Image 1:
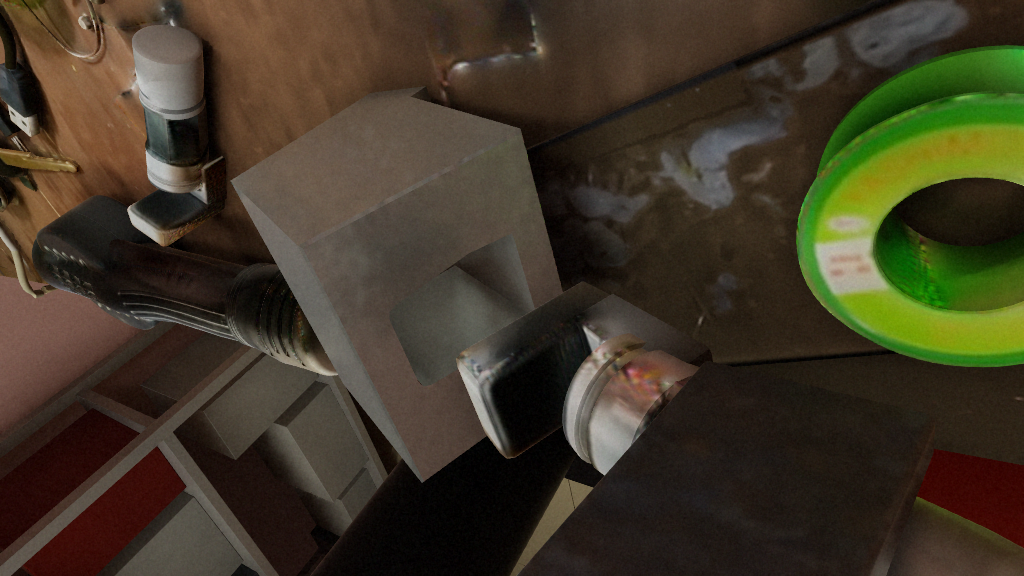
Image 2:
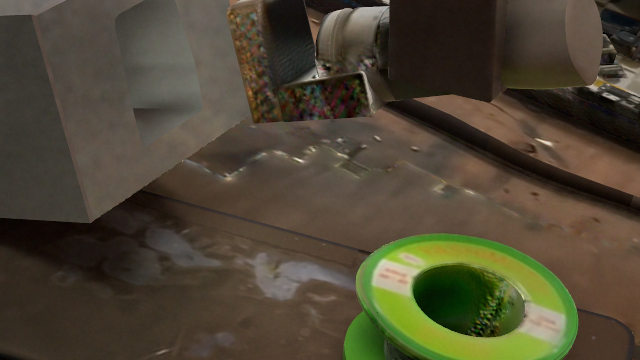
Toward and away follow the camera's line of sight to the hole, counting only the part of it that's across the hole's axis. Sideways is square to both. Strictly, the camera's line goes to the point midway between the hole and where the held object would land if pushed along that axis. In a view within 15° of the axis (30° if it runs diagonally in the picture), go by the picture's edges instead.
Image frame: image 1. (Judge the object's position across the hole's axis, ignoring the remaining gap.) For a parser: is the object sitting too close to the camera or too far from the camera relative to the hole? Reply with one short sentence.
It is too close to the camera.
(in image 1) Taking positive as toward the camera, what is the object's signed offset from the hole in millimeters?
+3.3 mm
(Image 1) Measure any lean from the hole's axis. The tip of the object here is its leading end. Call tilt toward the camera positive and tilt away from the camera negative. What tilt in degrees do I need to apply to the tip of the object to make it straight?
+5.7°
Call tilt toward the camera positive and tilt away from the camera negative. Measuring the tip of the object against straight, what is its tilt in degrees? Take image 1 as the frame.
-5.7°
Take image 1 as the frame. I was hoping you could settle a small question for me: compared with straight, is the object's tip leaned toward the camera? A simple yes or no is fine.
No
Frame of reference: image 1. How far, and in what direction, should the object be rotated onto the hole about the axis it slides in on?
1.9 degrees counterclockwise
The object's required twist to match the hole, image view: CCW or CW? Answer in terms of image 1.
CCW
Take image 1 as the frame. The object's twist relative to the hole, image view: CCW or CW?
CW
